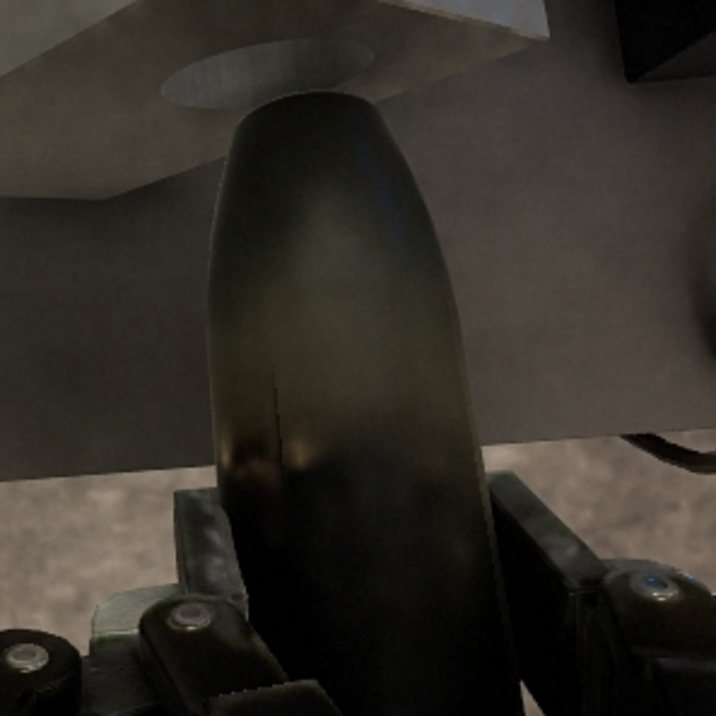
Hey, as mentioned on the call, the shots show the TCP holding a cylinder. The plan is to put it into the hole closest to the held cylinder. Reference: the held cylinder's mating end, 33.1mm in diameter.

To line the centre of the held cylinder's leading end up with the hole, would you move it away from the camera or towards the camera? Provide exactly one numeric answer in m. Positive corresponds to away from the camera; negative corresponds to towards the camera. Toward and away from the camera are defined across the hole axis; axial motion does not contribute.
-0.0095
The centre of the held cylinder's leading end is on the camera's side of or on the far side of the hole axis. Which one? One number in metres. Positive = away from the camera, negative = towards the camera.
0.0095
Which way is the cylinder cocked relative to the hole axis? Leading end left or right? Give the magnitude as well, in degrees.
Right, 2°
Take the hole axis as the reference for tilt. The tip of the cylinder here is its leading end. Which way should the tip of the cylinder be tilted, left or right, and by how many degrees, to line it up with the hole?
Left, 2 degrees
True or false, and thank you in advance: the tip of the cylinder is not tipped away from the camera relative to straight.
False
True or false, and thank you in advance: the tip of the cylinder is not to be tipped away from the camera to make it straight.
True
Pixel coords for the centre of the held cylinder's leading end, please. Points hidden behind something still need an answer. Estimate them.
[305, 123]
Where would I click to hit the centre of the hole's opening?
[266, 76]
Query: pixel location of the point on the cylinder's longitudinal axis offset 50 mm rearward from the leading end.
[340, 416]
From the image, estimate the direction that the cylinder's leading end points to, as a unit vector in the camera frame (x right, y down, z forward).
[-0.05, -0.94, 0.34]
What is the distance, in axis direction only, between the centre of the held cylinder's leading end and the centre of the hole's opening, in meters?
0.0064 m
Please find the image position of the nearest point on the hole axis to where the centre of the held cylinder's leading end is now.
[272, 115]
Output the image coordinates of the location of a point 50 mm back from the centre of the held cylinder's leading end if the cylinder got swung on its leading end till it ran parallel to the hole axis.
[350, 422]
